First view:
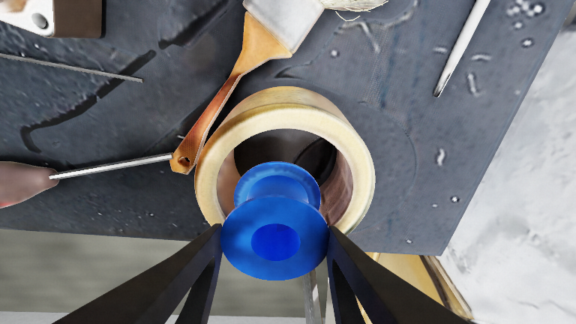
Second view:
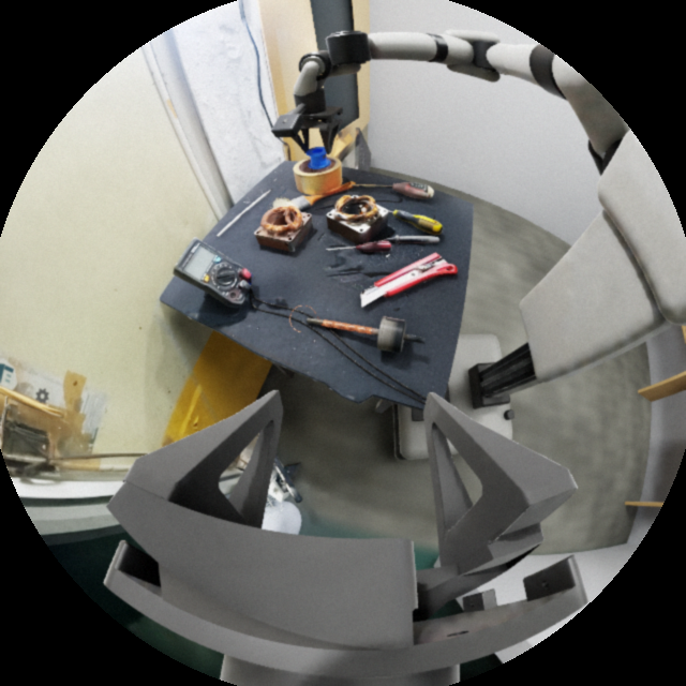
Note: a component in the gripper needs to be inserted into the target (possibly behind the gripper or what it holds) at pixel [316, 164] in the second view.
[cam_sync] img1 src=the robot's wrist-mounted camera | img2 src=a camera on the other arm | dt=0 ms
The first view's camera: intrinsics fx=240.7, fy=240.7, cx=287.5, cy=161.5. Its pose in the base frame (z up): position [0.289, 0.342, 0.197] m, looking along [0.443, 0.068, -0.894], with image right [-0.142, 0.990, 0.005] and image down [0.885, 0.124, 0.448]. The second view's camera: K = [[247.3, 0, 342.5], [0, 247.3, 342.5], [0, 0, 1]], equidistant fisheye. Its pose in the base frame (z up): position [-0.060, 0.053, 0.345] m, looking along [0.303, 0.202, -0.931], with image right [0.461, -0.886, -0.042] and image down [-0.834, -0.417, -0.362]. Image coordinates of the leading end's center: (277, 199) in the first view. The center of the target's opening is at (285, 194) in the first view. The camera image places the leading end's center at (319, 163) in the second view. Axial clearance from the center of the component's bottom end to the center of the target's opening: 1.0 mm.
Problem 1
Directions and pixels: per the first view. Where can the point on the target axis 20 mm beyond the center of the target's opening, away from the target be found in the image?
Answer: (285, 216)

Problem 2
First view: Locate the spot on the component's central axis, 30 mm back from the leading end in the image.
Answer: (276, 236)

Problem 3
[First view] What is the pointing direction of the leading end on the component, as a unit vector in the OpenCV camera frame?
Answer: [-0.02, -0.44, 0.90]

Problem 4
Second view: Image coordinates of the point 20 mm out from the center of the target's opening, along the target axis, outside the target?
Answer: (315, 157)

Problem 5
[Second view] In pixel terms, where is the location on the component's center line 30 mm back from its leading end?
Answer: (317, 152)

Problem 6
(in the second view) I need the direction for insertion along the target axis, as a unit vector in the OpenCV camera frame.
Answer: [0.04, 0.36, 0.93]

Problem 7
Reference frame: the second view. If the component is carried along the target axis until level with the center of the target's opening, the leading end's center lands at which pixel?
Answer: (319, 164)

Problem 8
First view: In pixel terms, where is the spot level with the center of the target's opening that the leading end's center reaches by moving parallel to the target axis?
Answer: (277, 198)

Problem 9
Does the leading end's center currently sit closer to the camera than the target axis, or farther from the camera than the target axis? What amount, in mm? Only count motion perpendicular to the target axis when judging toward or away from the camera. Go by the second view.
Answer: farther, 1.0 mm
